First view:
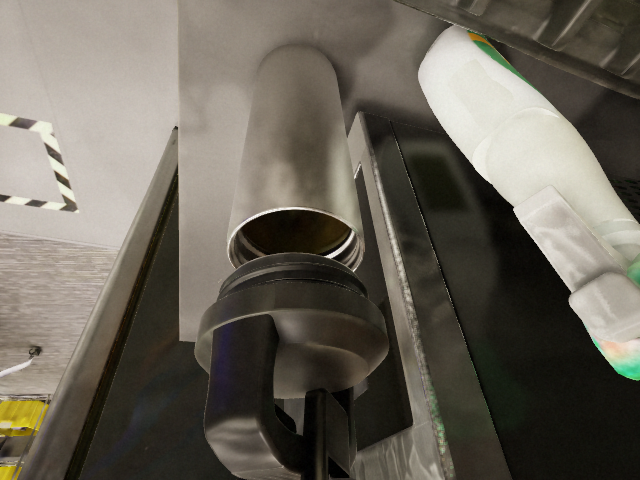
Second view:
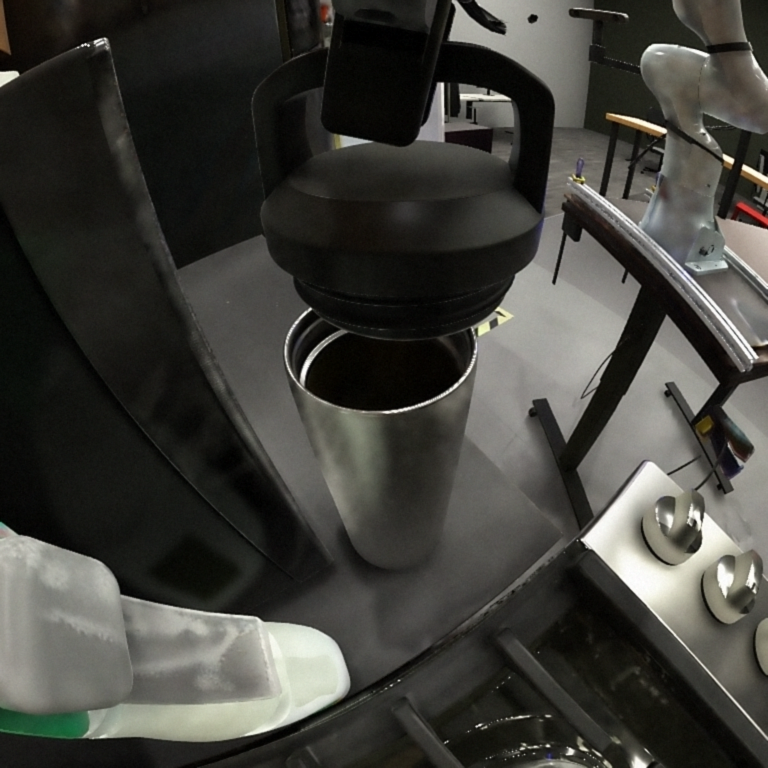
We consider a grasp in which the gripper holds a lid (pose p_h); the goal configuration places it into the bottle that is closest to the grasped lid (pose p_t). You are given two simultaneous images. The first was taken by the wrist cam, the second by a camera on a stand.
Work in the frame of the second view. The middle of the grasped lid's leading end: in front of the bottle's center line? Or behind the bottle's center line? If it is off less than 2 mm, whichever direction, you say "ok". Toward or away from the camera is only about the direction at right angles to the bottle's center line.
In front
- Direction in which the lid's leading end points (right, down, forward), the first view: [-0.05, -0.75, 0.66]
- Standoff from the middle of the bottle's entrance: 30.3 mm
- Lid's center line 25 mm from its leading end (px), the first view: (293, 346)
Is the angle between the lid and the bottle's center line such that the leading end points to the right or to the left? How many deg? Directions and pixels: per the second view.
1° left
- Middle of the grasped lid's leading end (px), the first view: (294, 293)
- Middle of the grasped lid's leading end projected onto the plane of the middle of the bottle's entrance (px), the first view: (294, 242)
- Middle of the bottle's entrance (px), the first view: (296, 256)
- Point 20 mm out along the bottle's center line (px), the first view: (296, 288)
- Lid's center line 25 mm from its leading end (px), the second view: (402, 201)
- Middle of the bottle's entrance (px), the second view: (379, 336)
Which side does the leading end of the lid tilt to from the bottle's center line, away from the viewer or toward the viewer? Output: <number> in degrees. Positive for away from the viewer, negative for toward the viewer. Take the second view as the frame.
1
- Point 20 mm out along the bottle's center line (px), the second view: (376, 292)
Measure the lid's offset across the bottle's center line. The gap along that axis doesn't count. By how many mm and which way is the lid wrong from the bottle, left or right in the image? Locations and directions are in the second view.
9.1 mm right
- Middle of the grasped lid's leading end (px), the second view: (403, 276)
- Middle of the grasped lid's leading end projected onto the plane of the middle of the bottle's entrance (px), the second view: (405, 348)
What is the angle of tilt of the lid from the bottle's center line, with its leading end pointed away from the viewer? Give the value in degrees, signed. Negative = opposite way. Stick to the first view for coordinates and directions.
1
